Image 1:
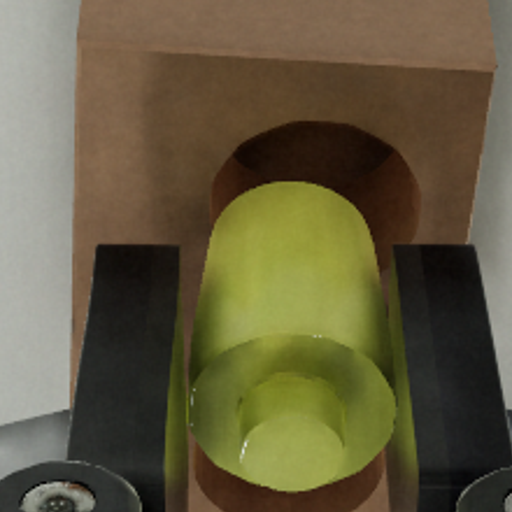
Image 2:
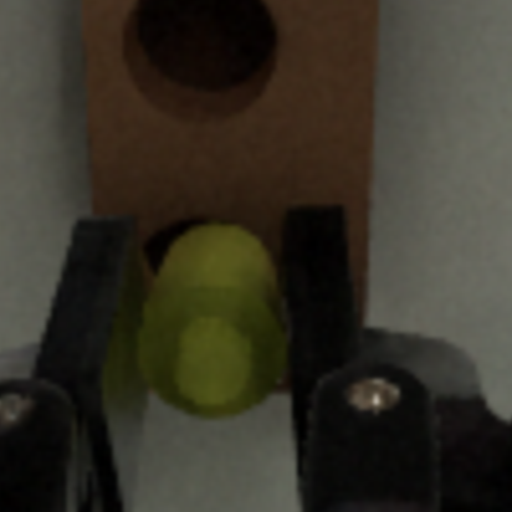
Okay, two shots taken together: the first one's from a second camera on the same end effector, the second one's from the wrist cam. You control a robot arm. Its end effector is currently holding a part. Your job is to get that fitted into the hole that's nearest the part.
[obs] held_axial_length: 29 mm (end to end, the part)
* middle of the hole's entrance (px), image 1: [315, 208]
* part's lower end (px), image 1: [290, 245]
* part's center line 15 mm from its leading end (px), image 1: [291, 347]
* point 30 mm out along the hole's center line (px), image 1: [322, 425]
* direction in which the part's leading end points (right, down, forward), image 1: [-0.02, -0.62, 0.79]
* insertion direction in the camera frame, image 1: [-0.02, -0.63, 0.78]
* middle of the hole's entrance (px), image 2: [204, 286]
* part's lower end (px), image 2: [218, 275]
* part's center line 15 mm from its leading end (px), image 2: [214, 322]
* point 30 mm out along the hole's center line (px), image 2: [190, 383]
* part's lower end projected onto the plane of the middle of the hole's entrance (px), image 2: [219, 268]
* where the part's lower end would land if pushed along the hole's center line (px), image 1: [290, 228]
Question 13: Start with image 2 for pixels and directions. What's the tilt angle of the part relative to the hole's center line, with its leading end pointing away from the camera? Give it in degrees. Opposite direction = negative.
-1
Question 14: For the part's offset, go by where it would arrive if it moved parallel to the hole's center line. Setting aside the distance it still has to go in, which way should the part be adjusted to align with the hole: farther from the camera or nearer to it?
Farther
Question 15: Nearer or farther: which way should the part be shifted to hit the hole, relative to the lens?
Farther
